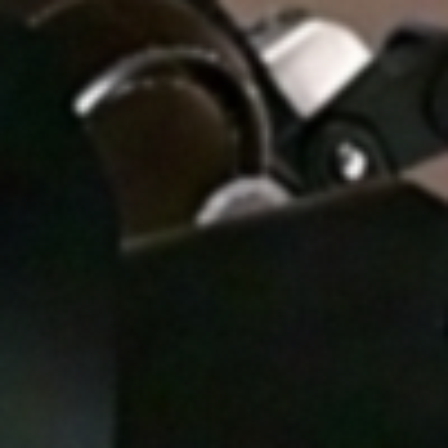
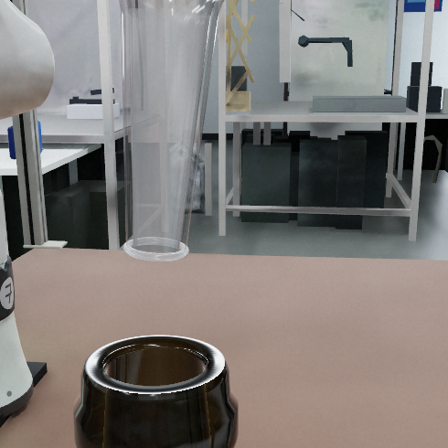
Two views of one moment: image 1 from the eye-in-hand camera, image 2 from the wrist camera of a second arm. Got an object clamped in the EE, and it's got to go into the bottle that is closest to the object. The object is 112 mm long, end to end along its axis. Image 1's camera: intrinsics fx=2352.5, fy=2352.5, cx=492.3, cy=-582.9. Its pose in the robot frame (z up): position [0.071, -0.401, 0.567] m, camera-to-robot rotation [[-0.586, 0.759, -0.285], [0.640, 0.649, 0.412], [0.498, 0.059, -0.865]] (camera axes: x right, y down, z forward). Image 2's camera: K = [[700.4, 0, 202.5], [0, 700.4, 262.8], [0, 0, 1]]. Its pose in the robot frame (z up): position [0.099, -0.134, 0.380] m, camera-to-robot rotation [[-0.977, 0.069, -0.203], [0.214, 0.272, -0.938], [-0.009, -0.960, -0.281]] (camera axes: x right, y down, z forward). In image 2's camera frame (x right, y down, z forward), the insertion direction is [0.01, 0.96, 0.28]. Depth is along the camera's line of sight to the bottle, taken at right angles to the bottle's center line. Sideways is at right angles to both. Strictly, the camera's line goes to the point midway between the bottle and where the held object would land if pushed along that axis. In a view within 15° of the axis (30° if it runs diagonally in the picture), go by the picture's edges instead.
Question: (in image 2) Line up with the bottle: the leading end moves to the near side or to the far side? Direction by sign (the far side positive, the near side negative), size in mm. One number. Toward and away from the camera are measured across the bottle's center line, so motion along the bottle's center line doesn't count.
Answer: 0.1
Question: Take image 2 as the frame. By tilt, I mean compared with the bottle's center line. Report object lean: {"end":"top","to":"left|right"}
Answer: {"end":"top","to":"right"}
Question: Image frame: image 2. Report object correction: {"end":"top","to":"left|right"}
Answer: {"end":"top","to":"left"}
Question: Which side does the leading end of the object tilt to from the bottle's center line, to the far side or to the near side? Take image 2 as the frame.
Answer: far side
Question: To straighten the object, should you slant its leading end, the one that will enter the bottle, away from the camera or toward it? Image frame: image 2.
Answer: toward
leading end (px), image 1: (241, 235)
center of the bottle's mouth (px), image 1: (156, 169)
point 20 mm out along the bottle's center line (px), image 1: (227, 232)
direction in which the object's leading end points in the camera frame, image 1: [-0.57, -0.03, 0.82]
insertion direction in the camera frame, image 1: [-0.50, -0.06, 0.87]
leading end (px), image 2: (156, 253)
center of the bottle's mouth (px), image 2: (155, 362)
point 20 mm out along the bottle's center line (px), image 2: (152, 264)
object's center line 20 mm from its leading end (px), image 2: (162, 146)
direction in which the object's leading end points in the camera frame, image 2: [-0.07, 0.95, 0.30]
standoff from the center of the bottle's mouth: 22.3 mm
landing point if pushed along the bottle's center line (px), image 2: (159, 362)
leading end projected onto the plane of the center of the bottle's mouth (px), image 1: (161, 164)
